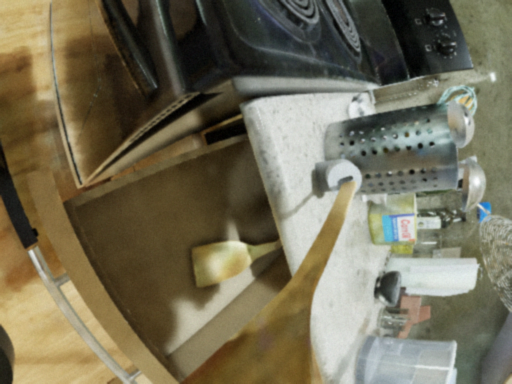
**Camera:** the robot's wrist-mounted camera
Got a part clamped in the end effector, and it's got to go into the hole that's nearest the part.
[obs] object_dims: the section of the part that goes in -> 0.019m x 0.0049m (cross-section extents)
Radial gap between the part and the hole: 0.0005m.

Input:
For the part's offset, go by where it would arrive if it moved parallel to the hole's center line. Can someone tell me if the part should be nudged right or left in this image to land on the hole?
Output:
It should be nudged left.
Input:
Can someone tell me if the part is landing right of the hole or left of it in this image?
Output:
It's landing right of it.
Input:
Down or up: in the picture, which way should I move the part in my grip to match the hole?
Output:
up
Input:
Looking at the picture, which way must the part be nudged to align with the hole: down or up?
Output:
Up
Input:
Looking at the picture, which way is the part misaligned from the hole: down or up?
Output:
Down
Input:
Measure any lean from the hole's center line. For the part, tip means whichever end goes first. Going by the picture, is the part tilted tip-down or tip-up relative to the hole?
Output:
tip-up
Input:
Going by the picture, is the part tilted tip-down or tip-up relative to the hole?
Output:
tip-up
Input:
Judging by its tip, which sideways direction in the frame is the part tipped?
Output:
Right
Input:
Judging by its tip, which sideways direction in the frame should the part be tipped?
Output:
Left
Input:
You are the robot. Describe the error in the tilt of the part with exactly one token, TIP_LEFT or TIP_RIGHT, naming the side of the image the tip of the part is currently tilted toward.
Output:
TIP_RIGHT
